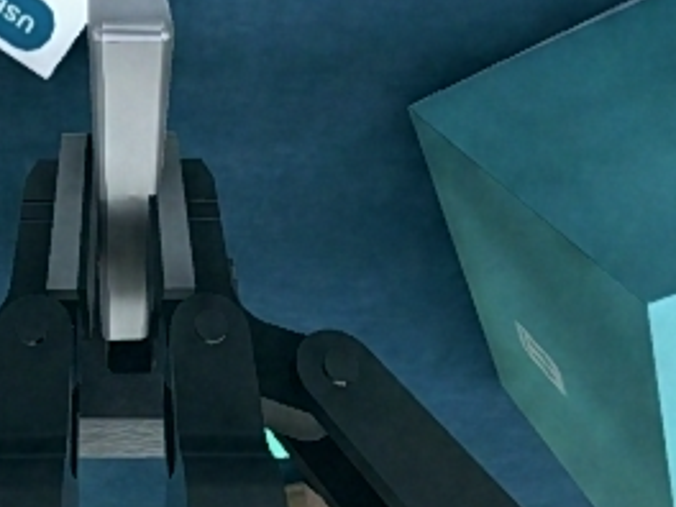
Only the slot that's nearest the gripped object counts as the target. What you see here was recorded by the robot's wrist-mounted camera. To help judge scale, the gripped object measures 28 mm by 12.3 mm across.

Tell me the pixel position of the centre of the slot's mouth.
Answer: (129, 322)
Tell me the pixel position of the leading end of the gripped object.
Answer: (122, 296)
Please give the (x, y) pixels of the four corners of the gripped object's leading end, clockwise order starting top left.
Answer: (100, 257), (140, 255), (148, 341), (102, 343)
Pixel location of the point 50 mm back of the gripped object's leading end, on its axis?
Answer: (124, 175)
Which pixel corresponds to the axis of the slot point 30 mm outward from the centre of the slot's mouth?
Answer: (129, 263)
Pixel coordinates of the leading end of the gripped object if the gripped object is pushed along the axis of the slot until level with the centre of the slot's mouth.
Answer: (122, 302)
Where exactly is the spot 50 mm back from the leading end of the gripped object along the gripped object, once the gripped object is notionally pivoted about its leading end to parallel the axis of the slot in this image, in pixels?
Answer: (120, 178)
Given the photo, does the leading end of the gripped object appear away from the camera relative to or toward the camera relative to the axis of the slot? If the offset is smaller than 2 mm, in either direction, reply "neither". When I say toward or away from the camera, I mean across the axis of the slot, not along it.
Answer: Away
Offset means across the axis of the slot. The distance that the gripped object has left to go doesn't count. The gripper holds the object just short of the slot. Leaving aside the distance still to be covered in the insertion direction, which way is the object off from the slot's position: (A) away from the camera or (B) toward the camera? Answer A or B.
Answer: A
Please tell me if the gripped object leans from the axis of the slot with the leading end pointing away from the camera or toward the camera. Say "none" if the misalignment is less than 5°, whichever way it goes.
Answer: none
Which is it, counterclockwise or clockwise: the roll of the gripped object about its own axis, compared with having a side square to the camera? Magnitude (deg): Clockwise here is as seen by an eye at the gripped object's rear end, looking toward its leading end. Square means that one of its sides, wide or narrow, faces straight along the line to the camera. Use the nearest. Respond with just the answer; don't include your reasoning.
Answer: Counterclockwise, 4°
